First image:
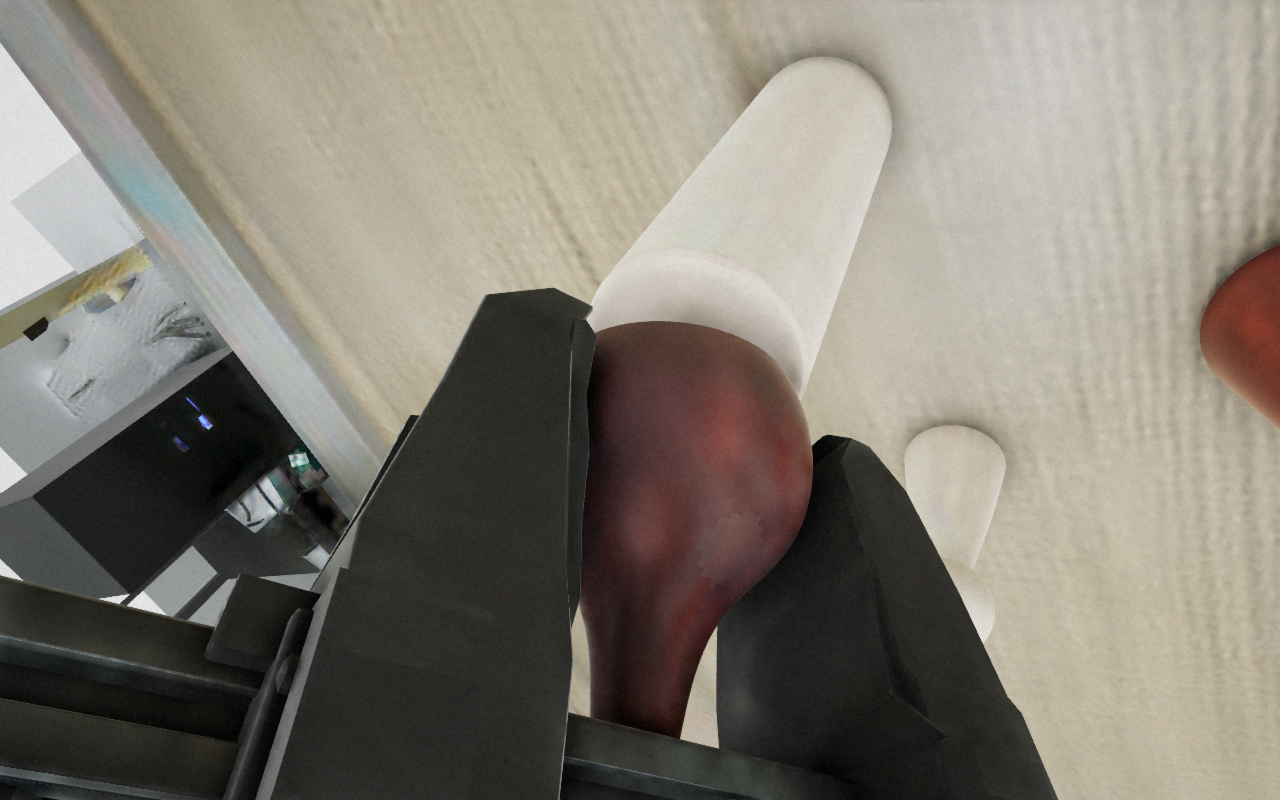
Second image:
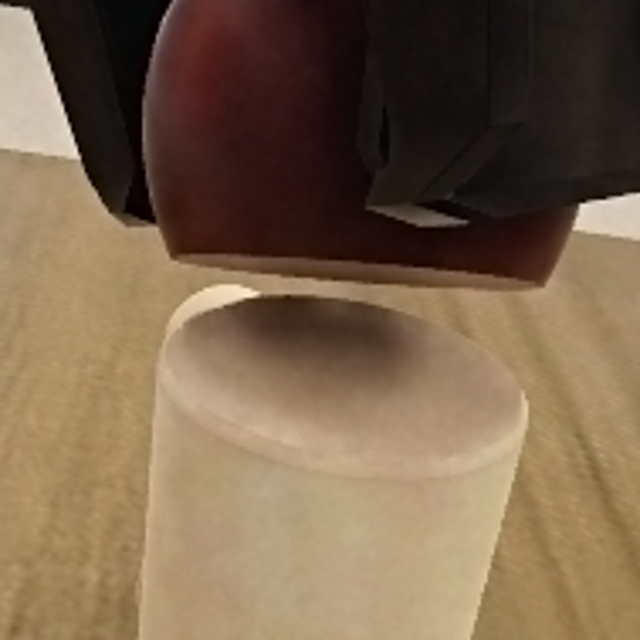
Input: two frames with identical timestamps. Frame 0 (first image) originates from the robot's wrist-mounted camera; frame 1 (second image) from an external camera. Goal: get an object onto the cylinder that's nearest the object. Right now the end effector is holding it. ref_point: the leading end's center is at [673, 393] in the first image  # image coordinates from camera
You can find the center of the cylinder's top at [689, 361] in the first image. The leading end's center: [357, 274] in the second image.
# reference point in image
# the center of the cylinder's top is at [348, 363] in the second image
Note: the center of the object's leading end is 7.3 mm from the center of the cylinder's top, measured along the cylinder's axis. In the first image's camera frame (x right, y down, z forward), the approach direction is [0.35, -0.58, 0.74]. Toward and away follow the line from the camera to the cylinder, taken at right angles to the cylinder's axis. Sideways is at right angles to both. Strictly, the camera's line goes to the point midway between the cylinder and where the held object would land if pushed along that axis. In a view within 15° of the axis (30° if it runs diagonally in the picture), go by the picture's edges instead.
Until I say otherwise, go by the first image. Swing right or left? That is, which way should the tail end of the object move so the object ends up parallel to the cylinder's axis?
left
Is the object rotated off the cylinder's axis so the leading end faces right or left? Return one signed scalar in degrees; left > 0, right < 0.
+18.9
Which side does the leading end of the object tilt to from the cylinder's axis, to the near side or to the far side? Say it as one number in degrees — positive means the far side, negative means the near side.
-14.4
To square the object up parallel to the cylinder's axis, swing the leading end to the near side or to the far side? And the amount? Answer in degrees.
far side, 14.4°
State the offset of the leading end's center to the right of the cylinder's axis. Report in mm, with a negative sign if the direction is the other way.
0
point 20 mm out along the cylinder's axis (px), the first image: [632, 462]
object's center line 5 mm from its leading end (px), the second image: [362, 204]
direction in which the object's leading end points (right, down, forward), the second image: [-0.07, 0.97, 0.21]
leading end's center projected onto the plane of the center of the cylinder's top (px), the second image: [343, 363]
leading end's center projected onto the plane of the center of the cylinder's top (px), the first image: [692, 360]
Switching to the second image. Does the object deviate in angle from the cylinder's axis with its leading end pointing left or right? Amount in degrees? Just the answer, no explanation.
right, 5.7°
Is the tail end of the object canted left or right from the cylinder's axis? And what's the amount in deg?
left, 5.7°
